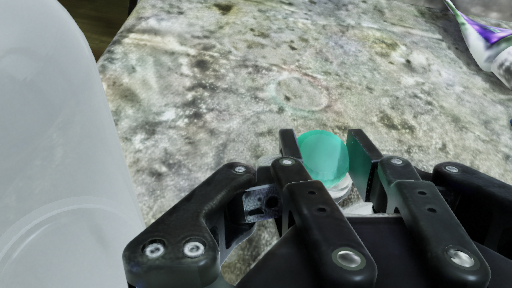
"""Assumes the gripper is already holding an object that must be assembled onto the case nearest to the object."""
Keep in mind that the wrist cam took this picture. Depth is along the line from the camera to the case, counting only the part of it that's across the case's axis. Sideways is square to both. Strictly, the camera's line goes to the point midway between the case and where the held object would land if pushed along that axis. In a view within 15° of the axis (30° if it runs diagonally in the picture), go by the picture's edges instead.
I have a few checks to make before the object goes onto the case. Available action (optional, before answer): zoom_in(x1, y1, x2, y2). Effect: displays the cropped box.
zoom_in(220, 100, 370, 250)
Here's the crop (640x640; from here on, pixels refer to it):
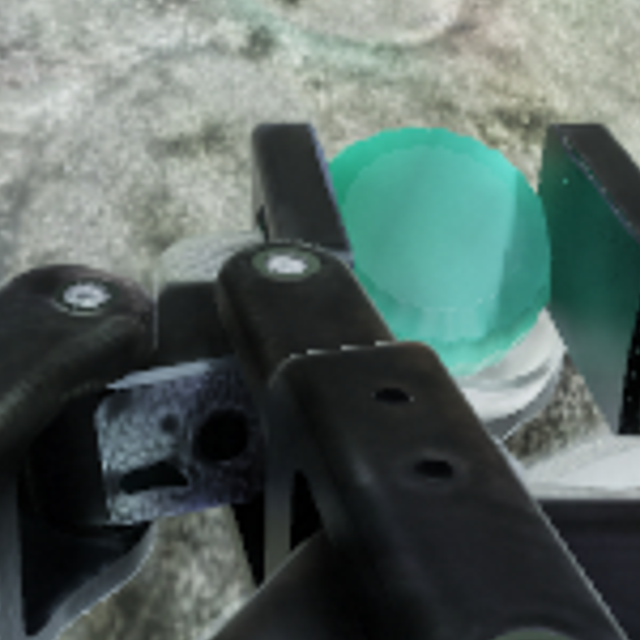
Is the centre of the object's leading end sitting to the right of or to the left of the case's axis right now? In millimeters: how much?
Left, 8 mm
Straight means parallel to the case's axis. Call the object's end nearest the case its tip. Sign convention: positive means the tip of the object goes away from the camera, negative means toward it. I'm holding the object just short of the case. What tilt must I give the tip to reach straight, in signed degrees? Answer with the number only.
-12
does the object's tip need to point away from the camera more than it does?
no
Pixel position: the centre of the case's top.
(468, 300)
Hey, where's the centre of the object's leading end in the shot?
(416, 262)
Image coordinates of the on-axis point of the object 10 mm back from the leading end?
(433, 226)
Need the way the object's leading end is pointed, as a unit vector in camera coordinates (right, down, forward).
[-0.04, 0.48, 0.88]
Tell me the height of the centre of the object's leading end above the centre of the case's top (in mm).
7 mm
